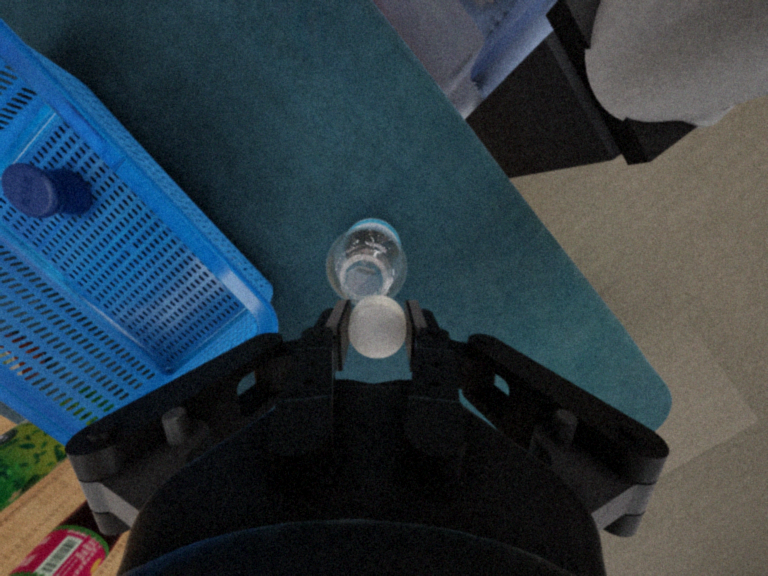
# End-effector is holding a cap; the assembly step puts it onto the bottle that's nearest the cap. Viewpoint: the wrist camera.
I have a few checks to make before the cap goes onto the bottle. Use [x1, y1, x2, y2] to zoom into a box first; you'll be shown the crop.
[280, 230, 430, 380]
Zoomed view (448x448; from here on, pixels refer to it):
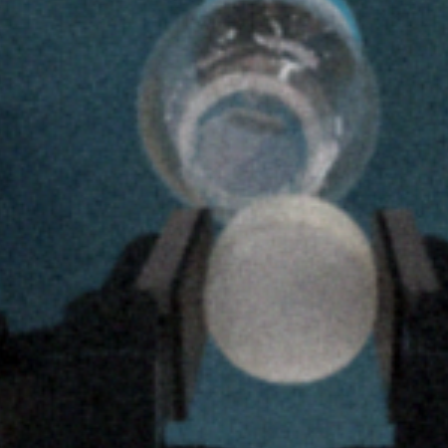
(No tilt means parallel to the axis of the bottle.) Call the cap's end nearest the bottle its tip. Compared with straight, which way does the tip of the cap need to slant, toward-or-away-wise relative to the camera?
Toward the camera
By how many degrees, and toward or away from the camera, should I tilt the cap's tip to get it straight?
7 degrees, toward the camera.
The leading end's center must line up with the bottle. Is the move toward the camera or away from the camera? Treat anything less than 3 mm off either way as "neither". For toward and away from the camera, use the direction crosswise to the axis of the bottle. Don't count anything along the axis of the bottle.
Toward
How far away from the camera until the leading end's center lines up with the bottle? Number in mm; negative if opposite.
-14.5
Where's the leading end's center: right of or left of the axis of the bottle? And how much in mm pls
Right, 12.1 mm
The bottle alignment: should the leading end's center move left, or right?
Left
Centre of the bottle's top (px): (244, 168)
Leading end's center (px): (292, 274)
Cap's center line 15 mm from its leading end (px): (290, 301)
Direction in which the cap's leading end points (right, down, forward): [0.00, -0.18, 0.98]
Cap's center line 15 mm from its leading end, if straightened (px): (290, 311)
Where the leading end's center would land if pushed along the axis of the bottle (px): (294, 244)
